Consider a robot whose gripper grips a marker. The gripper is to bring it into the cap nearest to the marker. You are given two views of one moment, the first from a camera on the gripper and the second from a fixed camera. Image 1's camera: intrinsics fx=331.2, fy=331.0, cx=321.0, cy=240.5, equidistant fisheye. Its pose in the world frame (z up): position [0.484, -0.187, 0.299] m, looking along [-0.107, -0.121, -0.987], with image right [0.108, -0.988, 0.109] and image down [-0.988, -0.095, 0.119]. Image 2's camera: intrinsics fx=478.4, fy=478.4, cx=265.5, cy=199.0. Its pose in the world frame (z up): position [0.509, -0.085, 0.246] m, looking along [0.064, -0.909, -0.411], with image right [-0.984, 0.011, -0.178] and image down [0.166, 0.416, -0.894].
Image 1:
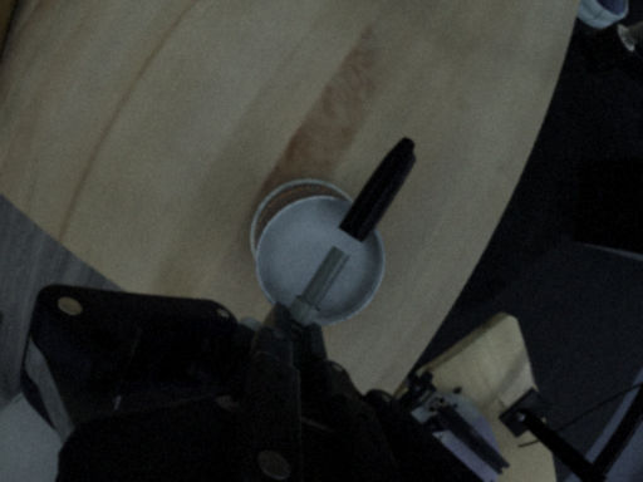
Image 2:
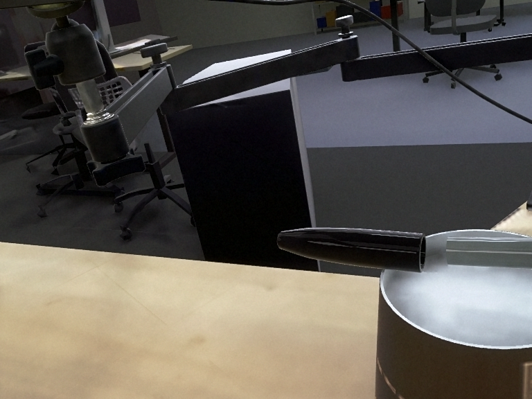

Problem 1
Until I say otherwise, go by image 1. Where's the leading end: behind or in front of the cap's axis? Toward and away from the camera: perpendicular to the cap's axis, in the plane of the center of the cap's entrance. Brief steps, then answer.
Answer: Image 1: leading end at (341, 251), cap at (350, 235)
Image 2: leading end at (448, 250), cap at (422, 253)
Let g be the gap along the axis, d the offset away from image 1's camera, and s the offset to the right in image 1
s ≈ 0.6 mm
In image 1 it looks 7.7 mm out along the axis: 1.0 g + 0.01 d = 7.7
In image 2 it looks -1.5 mm across the axis (down is positive): 0.7 d - 0.72 s = -1.5
Solving: g = 7.7 mm, d = -1.5 mm
=> In front
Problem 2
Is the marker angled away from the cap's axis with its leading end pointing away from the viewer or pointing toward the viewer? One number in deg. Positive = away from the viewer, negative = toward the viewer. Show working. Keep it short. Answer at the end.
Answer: Leading end at (341, 251)
30 mm back along its center line: (304, 309)
If it were straight, that would be at (304, 308)
The difference has a component of 1.3 px toward the viewer
At about 0.57 px/mm, that's 1.3 / 0.57 = 2.3 mm
Its back end leans asin(2.3 / 30) = 4° that way, so its leading end points away from the viewer
=> 4
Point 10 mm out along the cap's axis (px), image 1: (337, 254)
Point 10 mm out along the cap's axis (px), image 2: (456, 256)
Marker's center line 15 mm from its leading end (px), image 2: (501, 252)
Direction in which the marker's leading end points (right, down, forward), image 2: [-0.87, 0.02, 0.50]
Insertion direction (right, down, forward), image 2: [-0.89, -0.05, 0.45]
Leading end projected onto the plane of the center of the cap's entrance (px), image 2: (422, 248)
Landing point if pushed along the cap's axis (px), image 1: (351, 236)
